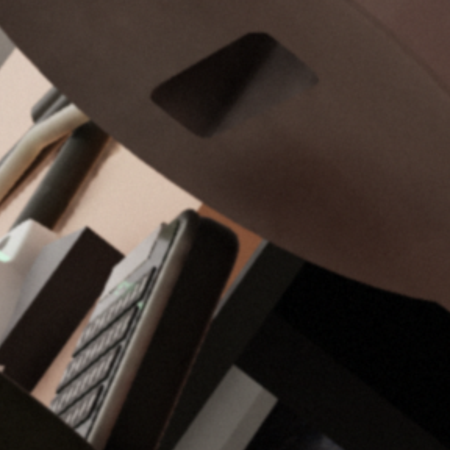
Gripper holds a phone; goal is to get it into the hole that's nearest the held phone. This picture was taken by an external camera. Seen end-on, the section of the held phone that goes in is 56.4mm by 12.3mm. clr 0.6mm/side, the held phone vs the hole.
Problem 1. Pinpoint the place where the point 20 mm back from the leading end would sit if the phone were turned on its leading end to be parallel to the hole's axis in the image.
(111,340)
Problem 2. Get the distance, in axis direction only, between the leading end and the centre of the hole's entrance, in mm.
18.5 mm
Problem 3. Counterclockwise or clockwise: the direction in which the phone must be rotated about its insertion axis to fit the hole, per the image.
clockwise
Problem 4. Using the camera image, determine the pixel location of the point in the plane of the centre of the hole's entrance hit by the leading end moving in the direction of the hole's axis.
(234,165)
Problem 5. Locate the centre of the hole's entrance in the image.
(229,87)
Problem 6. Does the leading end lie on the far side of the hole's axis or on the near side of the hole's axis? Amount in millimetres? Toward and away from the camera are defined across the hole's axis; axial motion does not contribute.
Far side, 30.0 mm
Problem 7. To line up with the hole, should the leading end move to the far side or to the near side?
Near side
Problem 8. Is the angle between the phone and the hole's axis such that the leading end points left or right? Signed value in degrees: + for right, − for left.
-11
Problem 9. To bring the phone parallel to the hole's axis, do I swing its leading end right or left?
Right
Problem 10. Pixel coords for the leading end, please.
(176,248)
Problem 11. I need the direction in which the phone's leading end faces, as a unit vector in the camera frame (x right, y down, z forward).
[0.34, -0.85, 0.40]
